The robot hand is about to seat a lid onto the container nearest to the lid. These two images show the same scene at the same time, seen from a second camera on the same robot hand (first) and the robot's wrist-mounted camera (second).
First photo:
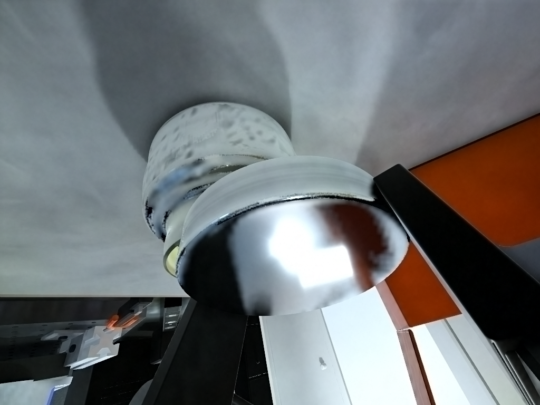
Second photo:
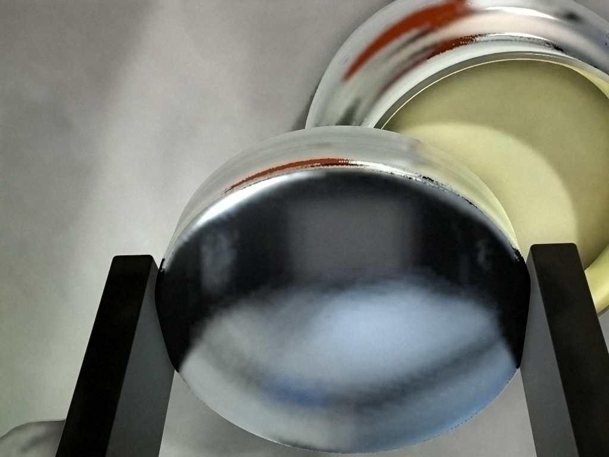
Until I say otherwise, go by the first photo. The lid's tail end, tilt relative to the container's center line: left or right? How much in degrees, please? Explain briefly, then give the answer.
Leading end at [286, 239]
10 mm back along its center line: [292, 267]
If it were straight, that would be at [295, 269]
The difference has a component of 3.3 px left
At about 3.38 px/mm, that's 3.3 / 3.38 = 1.0 mm
Its tail end leans asin(1.0 / 10) = 6° that way, so its leading end points right
Answer: 6 degrees left
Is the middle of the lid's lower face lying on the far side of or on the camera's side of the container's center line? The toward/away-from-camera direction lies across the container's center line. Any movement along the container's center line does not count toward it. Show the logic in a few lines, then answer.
The first photo: leading end at [286, 239], container at [238, 259]
The second photo: leading end at [341, 285], container at [504, 215]
Let g be the gap along the axis, d the offset away from the first photo's camera, and s the offset to the right in the first photo
s ≈ 18.9 mm
In the first photo it looks -3.6 mm out along the axis: 0.92 g + 0.39 d - 0.04 s = -3.6
In the second photo it looks -30.9 mm across the axis (right is positive): 0.92 d - 0.39 s = -30.9
Solving: g = 7.8 mm, d = -25.6 mm
Answer: Camera's side
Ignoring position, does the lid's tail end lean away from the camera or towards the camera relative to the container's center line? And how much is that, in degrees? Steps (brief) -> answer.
Leading end at [286, 239]
10 mm back along its center line: [292, 267]
If it were straight, that would be at [295, 269]
The difference has a component of 1.8 px towards the camera
At about 1.2 px/mm, that's 1.8 / 1.2 = 1.5 mm
Its tail end leans asin(1.5 / 10) = 9° that way, so its leading end points away from the camera
Answer: 9 degrees towards
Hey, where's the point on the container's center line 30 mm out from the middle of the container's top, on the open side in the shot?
[248, 339]
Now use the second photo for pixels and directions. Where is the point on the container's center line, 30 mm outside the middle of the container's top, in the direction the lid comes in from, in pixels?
[550, 290]
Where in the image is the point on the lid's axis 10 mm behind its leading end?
[340, 320]
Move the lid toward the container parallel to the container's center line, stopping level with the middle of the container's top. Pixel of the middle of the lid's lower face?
[342, 267]
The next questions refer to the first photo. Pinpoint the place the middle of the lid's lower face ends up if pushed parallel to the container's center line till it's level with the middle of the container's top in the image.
[281, 219]
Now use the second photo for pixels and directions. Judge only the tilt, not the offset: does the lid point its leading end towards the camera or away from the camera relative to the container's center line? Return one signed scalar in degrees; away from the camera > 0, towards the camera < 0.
-10
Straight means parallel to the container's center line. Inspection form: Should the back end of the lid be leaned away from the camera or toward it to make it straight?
The back end should be leaned 10° toward the camera.
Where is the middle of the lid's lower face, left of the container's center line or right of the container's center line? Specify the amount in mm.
31.6 mm left
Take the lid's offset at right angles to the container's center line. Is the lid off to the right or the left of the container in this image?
The left
